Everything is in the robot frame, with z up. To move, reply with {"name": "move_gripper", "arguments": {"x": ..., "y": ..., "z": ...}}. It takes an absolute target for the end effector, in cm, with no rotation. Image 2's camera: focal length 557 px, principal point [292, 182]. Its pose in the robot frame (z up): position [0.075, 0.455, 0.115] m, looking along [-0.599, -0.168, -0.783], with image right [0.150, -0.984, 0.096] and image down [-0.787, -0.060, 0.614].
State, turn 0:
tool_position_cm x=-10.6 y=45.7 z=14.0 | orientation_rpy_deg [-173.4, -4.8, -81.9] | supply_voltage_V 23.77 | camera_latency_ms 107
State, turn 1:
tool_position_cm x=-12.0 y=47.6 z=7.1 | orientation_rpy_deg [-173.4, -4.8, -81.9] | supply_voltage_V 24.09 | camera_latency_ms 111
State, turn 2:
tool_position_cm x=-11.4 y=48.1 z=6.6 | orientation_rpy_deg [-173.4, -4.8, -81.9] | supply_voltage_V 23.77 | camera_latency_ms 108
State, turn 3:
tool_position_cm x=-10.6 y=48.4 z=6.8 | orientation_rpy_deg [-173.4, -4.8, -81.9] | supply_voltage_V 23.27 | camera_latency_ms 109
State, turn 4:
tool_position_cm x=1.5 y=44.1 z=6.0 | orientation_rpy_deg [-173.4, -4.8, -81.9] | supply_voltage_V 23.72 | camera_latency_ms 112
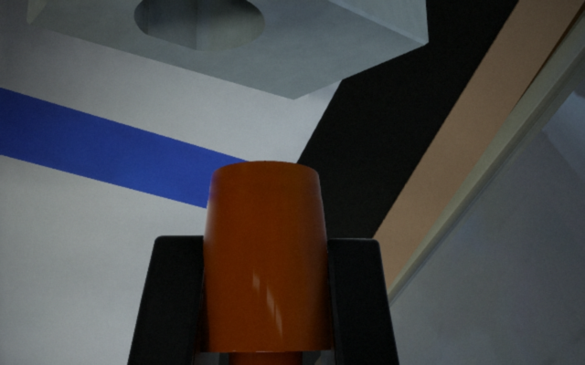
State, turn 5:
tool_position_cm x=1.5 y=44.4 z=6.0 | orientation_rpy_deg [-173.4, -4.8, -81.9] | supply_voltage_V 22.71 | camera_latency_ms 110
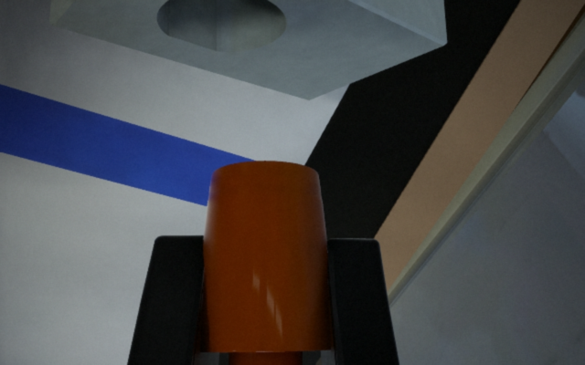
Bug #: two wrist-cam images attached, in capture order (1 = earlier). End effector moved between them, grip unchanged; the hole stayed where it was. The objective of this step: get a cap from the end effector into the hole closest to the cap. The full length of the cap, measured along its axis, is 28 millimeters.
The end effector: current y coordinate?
44.4

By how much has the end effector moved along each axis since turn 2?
x=12.9 y=-3.7 z=-0.6

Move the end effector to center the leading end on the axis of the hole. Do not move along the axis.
{"name": "move_gripper", "arguments": {"x": 1.5, "y": 45.0, "z": 6.0}}
